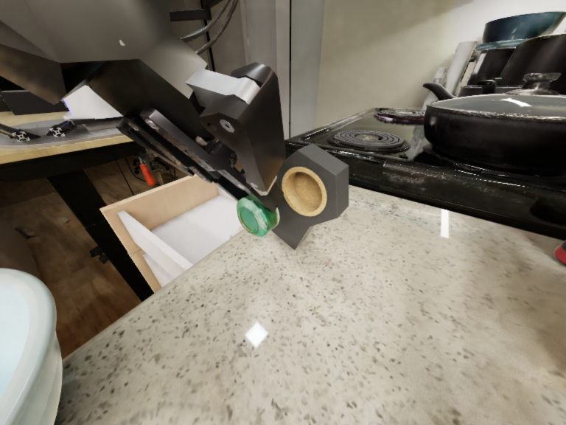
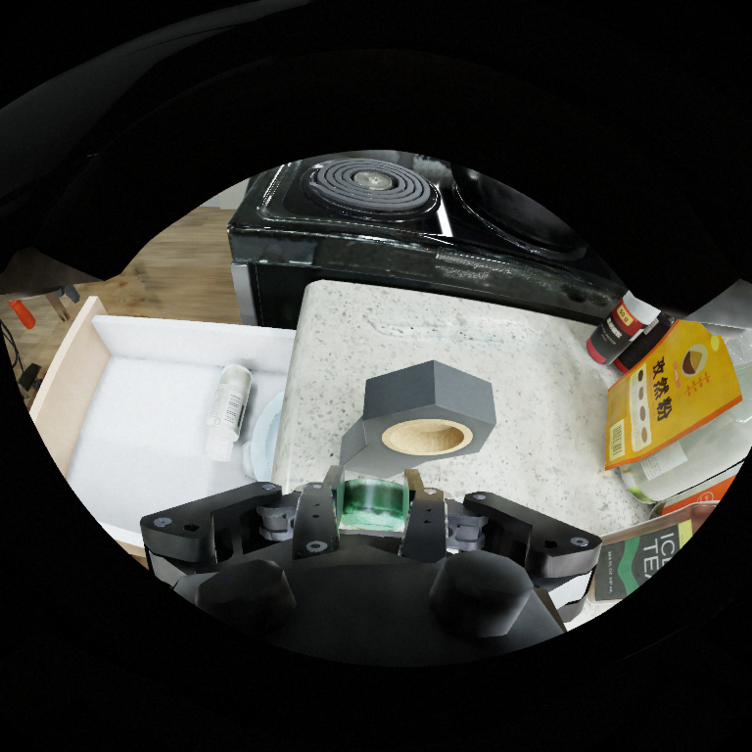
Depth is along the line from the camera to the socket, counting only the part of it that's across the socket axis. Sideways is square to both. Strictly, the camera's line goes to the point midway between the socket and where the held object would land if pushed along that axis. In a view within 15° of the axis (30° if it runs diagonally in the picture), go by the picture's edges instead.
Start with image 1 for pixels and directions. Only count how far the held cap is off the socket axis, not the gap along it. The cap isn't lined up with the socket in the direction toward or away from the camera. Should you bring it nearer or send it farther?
Nearer
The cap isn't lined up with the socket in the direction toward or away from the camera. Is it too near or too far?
Too far
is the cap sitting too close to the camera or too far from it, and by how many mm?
too far from the camera, 29 mm
